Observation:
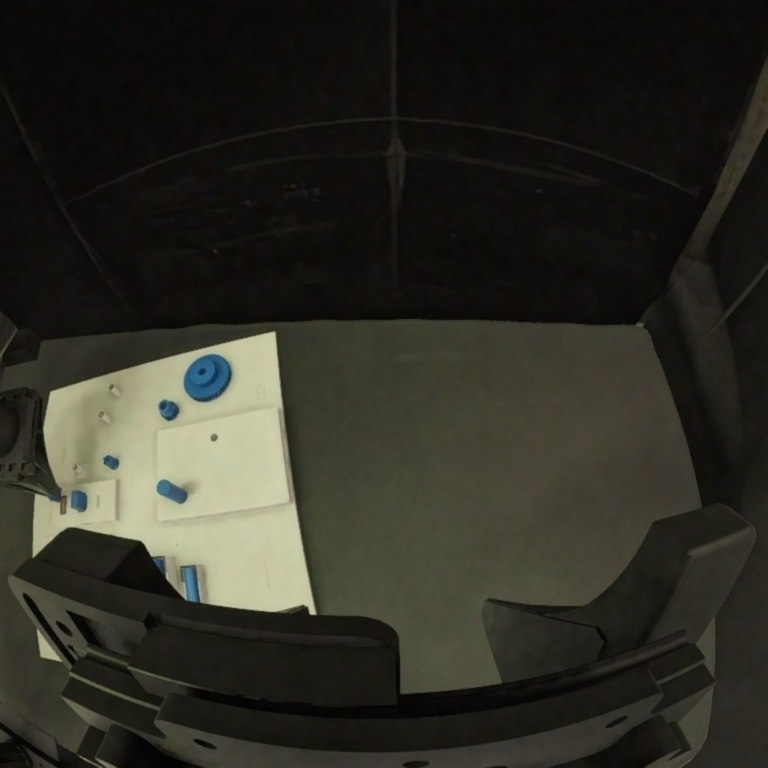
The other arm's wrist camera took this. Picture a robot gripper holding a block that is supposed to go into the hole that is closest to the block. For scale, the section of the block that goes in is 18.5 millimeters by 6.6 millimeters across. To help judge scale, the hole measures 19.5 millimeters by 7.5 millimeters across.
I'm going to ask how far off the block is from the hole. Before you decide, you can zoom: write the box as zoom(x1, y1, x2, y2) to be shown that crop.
zoom(10, 440, 110, 540)
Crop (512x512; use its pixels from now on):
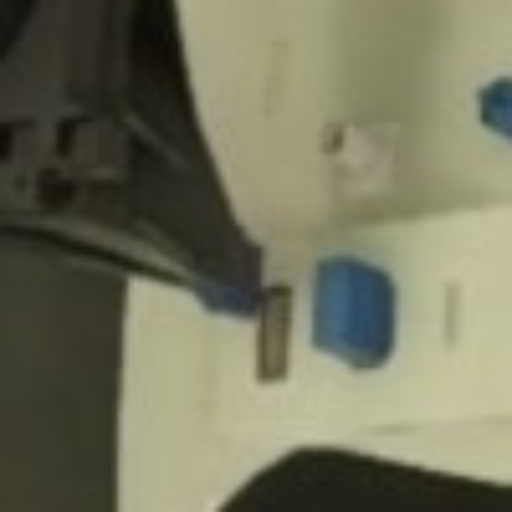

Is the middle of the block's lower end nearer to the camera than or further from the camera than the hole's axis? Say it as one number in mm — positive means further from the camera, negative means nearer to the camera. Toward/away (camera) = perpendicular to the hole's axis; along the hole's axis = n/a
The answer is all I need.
2.6

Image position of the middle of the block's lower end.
(251, 284)

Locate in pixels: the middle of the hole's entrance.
(273, 333)

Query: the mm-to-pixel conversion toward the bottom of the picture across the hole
4.0

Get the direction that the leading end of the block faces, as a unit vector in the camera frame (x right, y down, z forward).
[-0.13, 0.53, 0.84]

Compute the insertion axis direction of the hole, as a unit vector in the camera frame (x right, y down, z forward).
[0.02, 0.49, 0.87]

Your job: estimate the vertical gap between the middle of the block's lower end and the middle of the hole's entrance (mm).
9.5 mm

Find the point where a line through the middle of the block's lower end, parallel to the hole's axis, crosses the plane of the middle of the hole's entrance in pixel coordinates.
(276, 294)
